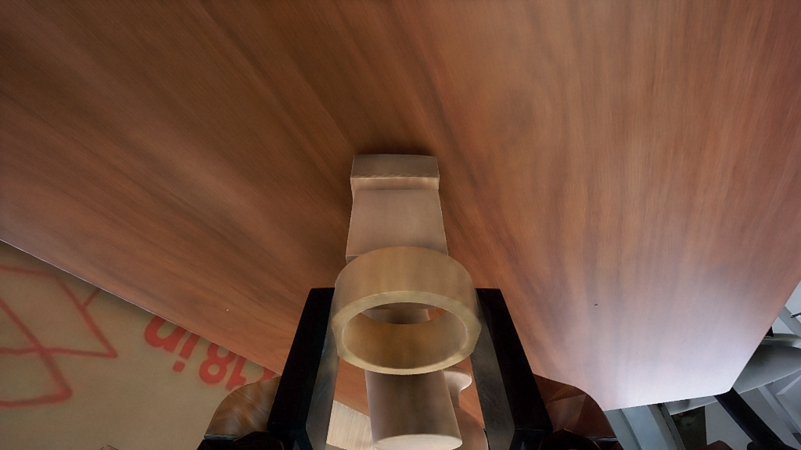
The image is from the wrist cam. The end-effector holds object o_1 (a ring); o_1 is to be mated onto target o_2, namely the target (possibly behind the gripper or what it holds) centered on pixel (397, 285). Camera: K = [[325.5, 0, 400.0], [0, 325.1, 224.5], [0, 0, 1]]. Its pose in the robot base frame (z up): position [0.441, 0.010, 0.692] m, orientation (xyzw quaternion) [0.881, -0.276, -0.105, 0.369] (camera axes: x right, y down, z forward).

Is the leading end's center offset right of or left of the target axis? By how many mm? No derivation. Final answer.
1.9 mm right

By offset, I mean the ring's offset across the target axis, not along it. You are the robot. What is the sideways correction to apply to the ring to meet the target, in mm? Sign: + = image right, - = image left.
-1.9 mm

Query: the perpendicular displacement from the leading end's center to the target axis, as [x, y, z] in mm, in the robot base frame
[-1.5, 1.1, 0.0]

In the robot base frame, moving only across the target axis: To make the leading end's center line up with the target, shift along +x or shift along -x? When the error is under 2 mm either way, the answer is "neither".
neither

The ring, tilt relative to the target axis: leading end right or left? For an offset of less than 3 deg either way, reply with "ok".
ok

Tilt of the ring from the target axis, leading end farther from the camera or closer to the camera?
farther

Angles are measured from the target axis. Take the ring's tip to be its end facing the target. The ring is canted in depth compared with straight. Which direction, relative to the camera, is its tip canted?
Away from the camera

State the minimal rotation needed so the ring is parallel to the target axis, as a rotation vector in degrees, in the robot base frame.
[4, -2, 0]

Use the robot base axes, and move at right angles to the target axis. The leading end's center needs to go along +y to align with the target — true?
yes

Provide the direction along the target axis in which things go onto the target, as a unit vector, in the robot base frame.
[0.00, 0.00, -1.00]

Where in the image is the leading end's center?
(403, 292)

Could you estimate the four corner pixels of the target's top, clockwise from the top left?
(344, 256), (448, 254), (440, 309), (355, 311)

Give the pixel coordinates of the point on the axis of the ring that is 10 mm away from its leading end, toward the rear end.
(404, 322)

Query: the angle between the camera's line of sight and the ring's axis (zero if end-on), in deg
53

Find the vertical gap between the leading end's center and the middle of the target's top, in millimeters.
2.5

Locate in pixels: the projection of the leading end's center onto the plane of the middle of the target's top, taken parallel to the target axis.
(403, 285)

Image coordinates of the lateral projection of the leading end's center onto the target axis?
(397, 292)
